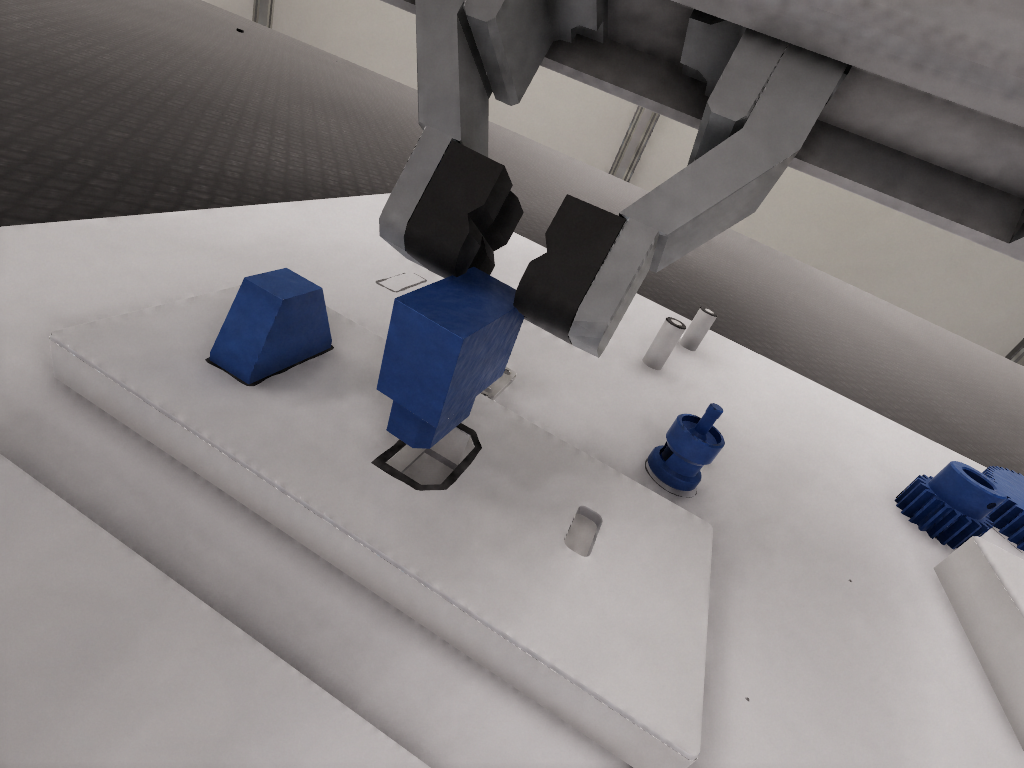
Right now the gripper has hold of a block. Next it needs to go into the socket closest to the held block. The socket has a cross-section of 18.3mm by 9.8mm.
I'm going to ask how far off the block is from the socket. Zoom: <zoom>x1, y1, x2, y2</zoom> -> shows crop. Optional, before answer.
<zoom>250, 220, 570, 540</zoom>
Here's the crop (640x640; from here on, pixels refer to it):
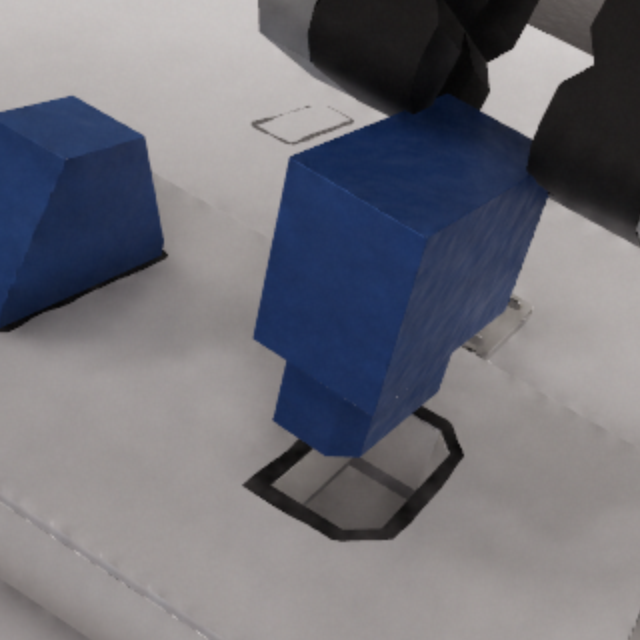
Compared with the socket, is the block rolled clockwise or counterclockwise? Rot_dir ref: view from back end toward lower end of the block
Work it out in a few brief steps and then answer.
Across its lower end, its midline runs from (332, 378) to (401, 423)
Matched to the socket, that would run from (330, 379) to (402, 421)
So it's rolled about 4° clockwise
Answer: clockwise
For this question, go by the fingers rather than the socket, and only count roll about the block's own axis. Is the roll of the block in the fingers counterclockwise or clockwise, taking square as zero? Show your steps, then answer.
Across its lower end, its midline runs from (332, 378) to (401, 423)
Square in the fingers, that would run from (330, 379) to (402, 422)
So it's rolled about 3° clockwise
Answer: clockwise
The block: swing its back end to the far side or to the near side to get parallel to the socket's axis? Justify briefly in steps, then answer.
If it were straight, the block would be seen about 53° from end-on
It's seen about 49° from end-on
Its back end leans 53 - 49 = 4° to the near side, so its lower end points to the far side
Answer: far side
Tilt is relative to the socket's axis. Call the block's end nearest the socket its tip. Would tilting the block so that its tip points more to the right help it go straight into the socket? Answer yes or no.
no
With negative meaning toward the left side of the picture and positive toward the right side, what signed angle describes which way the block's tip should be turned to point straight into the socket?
-2°
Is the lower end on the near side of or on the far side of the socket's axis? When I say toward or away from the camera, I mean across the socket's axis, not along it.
far side
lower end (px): (366, 400)
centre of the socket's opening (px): (373, 460)
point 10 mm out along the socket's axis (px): (405, 373)
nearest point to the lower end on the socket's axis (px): (388, 419)
